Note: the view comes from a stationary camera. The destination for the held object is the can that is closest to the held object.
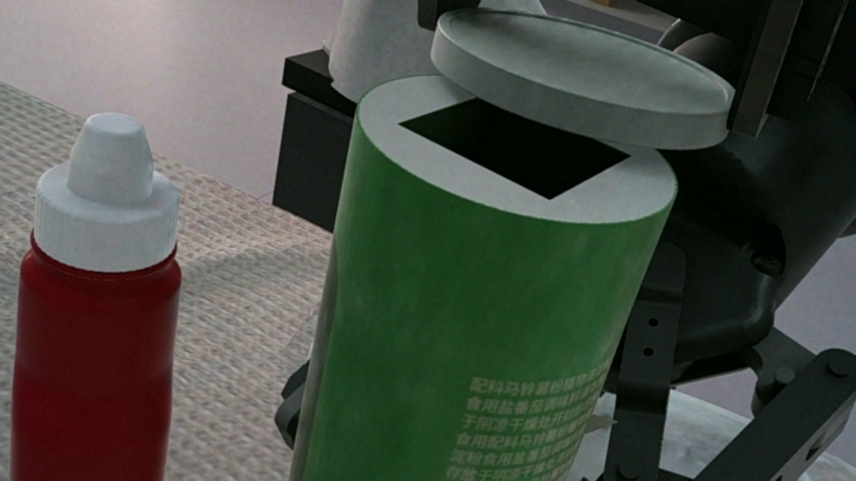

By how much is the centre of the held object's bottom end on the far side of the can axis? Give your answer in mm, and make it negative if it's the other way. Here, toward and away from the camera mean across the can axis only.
33
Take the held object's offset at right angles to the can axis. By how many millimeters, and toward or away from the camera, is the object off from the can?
33 mm away from the camera.
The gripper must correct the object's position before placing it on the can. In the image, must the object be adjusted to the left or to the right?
To the left
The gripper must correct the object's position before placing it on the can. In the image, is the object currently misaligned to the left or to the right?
To the right
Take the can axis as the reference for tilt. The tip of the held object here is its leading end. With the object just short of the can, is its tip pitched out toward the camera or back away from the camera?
Out toward the camera
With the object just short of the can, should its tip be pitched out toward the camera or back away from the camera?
Back away from the camera
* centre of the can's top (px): (518, 138)
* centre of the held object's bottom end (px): (578, 88)
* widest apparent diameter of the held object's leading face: 307 px
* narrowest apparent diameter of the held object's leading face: 79 px
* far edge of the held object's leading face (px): (585, 54)
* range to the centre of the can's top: 19.5 cm
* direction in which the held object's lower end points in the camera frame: [-0.22, 0.88, 0.43]
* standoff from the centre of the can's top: 3 mm
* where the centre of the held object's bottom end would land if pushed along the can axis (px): (574, 99)
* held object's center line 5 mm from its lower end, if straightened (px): (584, 67)
